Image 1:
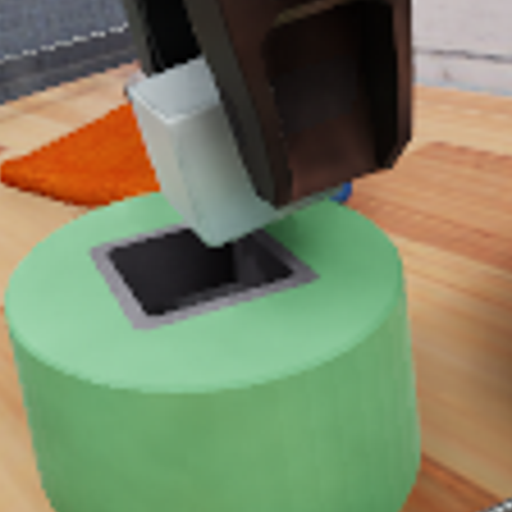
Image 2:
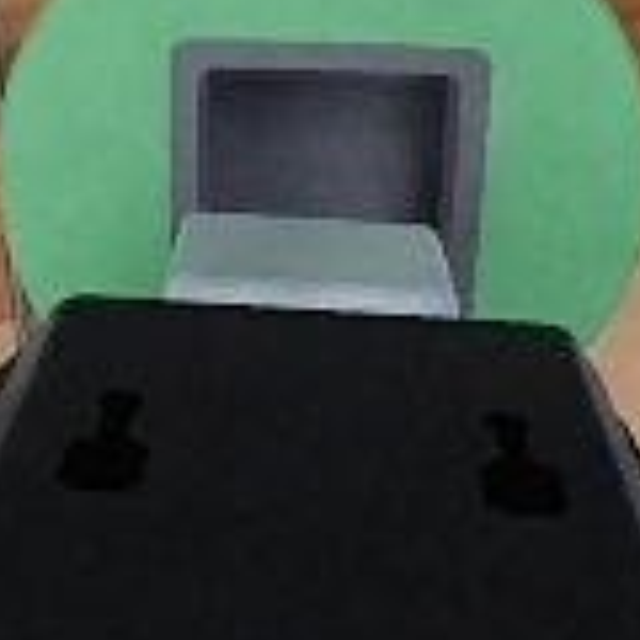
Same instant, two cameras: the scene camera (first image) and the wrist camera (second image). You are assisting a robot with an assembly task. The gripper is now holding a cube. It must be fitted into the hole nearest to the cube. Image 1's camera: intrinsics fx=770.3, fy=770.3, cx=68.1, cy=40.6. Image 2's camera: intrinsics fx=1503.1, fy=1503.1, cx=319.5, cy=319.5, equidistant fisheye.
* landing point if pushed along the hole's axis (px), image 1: [255, 250]
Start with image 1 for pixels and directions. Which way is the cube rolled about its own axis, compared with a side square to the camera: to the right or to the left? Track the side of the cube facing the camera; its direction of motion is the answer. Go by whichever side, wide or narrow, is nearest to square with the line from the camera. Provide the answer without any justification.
right
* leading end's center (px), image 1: [248, 195]
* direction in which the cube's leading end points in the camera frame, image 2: [0.00, -0.31, 0.95]
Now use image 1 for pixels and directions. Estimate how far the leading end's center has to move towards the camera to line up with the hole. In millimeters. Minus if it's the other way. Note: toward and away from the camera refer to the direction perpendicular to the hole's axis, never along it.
2.1
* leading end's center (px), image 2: [302, 336]
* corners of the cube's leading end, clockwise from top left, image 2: [182, 207], [438, 223], [417, 458], [174, 444]
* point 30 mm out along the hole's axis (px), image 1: [169, 101]
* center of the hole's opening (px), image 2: [325, 192]
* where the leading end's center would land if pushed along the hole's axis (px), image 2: [303, 288]
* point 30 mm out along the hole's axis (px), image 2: [327, 330]
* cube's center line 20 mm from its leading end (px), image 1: [215, 92]
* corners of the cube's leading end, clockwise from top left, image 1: [161, 197], [278, 146], [349, 193], [211, 254]
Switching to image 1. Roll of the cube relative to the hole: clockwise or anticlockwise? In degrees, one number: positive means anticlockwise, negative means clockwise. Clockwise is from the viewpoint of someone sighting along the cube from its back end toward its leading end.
-2
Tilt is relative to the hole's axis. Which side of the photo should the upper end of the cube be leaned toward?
The right.
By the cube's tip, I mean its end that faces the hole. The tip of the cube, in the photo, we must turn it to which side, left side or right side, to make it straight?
left
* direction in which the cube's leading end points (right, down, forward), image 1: [0.33, 0.92, 0.23]
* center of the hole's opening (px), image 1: [193, 262]
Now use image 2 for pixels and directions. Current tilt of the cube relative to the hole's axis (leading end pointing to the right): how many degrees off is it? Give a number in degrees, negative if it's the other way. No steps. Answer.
0
